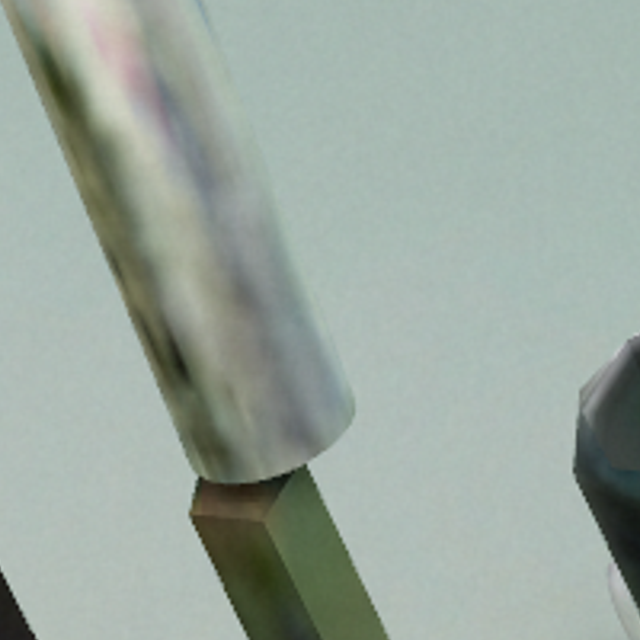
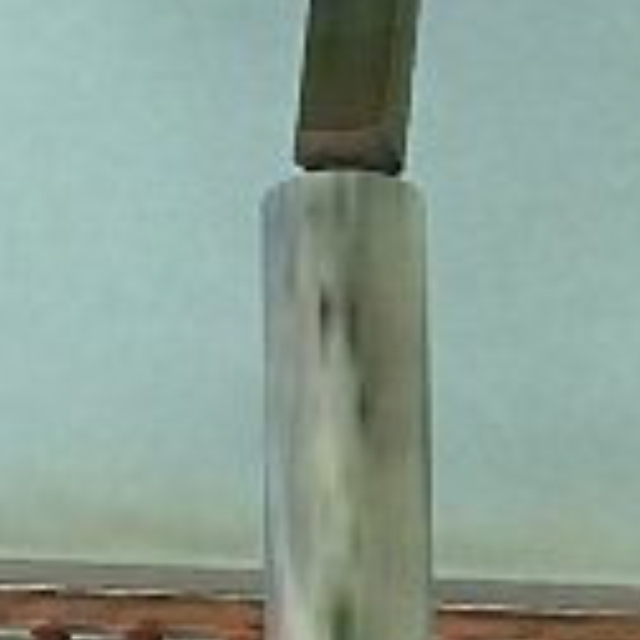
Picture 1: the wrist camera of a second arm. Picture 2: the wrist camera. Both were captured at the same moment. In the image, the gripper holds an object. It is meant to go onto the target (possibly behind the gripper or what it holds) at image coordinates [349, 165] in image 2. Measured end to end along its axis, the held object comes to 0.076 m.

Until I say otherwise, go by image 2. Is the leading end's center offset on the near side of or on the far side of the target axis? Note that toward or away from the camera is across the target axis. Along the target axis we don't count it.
far side

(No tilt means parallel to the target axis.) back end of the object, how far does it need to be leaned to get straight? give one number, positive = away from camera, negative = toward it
-6°

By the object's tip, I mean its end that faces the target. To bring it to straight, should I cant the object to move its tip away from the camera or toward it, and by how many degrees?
Tip away from the camera, 6°

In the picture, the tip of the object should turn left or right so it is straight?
right
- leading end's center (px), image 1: [271, 430]
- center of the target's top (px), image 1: [240, 476]
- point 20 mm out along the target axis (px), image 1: [136, 263]
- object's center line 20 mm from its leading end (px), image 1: [177, 191]
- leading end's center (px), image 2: [343, 206]
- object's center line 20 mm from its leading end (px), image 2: [347, 468]
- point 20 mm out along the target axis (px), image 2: [332, 423]
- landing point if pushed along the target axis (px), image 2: [344, 192]
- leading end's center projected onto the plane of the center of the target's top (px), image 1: [277, 442]

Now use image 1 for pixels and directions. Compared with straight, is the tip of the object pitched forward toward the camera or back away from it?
The tip is pitched forward toward the camera.

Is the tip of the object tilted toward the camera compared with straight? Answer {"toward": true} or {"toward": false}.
{"toward": true}
